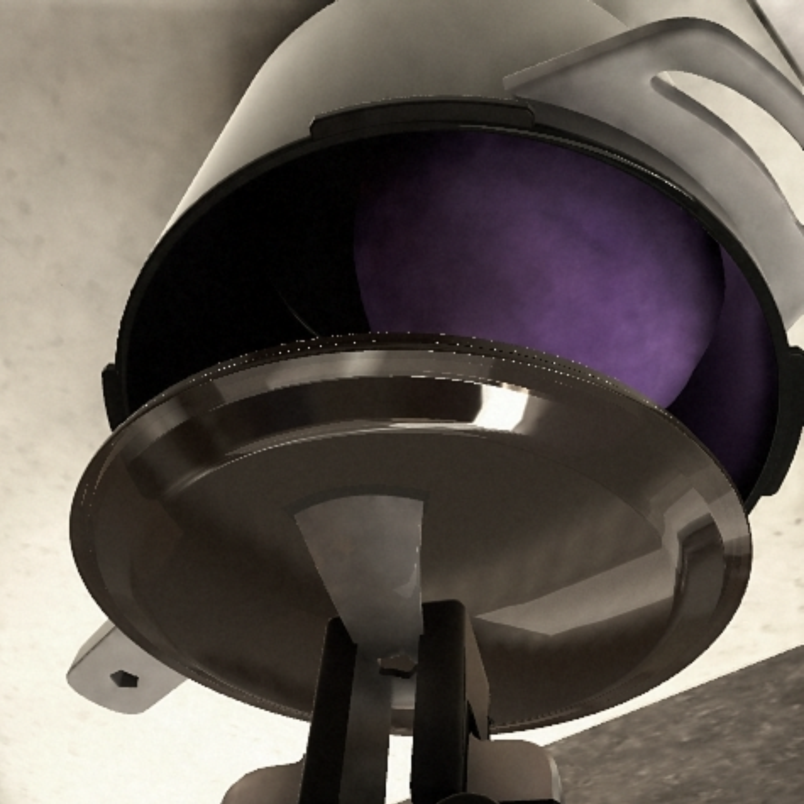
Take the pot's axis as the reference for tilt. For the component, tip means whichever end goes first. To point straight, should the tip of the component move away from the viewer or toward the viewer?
away
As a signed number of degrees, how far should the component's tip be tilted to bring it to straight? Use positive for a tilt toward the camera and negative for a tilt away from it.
-7.3°
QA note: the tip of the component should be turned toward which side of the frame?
Right
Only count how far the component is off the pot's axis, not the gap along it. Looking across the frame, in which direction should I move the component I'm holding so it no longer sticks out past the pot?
To the right.
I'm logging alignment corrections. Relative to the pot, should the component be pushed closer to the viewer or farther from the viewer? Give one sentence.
It should be pushed closer to the viewer.
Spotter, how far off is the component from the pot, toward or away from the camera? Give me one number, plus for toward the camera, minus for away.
-18 mm
